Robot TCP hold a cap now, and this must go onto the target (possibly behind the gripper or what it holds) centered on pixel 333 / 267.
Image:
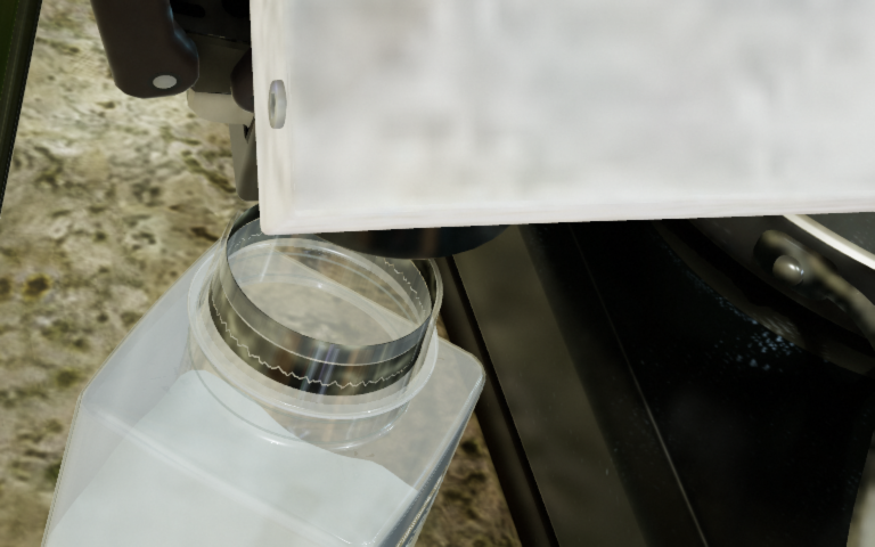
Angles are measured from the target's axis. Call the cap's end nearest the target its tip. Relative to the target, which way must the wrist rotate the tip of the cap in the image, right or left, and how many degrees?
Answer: Left, 8 degrees
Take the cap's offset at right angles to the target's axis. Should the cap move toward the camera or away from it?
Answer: away
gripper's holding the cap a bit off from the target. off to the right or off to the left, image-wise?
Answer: to the right
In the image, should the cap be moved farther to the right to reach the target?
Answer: No
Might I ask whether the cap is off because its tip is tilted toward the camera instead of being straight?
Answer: No
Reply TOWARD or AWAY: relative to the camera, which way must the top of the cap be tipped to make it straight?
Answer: AWAY
